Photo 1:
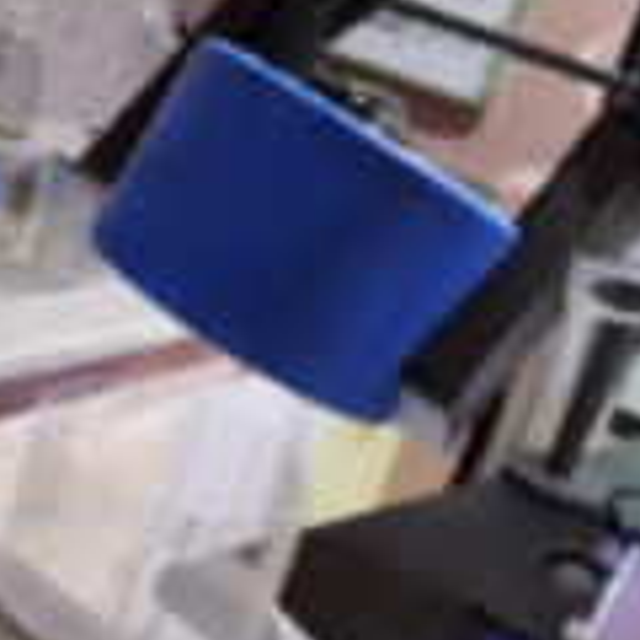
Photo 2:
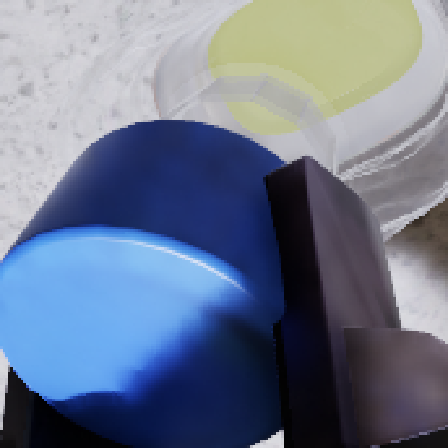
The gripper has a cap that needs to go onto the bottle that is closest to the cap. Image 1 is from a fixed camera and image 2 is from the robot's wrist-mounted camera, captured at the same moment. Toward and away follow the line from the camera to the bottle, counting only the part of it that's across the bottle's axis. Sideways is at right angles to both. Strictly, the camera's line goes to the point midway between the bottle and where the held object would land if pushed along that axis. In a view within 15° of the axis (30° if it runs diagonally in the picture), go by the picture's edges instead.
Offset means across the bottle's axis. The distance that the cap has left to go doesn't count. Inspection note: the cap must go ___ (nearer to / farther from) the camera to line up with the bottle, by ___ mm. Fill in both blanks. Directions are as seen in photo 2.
Nearer to, 3 mm
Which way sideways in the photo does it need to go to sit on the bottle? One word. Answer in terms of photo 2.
right
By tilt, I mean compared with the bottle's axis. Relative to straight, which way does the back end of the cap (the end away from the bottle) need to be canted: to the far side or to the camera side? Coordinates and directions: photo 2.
Camera side
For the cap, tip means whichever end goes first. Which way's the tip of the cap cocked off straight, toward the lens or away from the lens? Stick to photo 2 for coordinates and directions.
Toward
